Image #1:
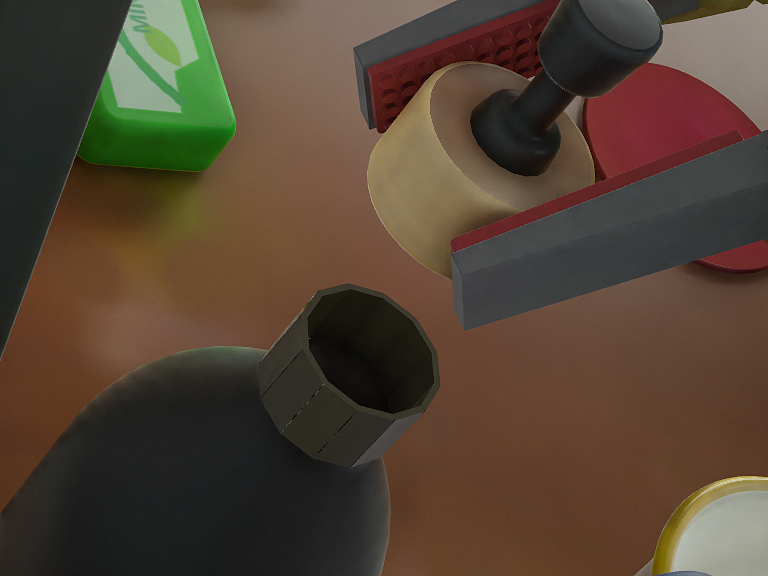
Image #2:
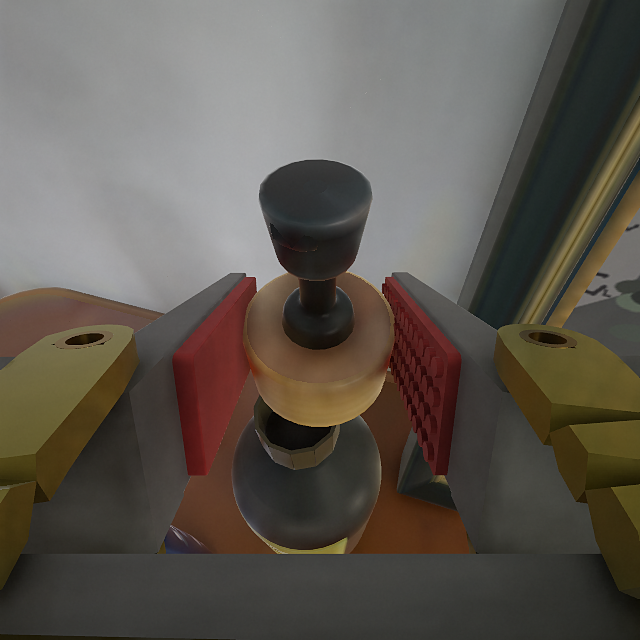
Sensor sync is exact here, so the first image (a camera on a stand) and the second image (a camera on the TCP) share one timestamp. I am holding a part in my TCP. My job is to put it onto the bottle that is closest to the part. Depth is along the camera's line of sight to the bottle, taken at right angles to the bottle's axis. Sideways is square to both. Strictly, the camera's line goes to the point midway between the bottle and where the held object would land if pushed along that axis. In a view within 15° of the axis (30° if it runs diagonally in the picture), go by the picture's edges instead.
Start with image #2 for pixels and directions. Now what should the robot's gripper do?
Shift the part 9.1 mm left and 3.0 mm farther from the camera. Then push it straight on.
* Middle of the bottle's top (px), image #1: (371, 351)
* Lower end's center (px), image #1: (451, 209)
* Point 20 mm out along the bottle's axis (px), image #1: (422, 295)
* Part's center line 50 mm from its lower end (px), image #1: (594, 40)
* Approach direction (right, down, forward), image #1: [-0.49, 0.55, 0.68]
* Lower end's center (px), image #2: (319, 365)
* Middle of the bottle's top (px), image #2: (296, 410)
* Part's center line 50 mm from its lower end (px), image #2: (316, 225)
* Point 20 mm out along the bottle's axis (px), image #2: (291, 385)
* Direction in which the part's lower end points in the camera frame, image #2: [0.01, 0.61, 0.79]
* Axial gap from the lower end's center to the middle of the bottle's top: 35.1 mm
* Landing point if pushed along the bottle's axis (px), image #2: (322, 414)
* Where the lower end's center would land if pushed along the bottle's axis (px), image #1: (361, 310)
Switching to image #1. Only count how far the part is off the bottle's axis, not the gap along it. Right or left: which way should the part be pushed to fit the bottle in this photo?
It should be pushed to the right.
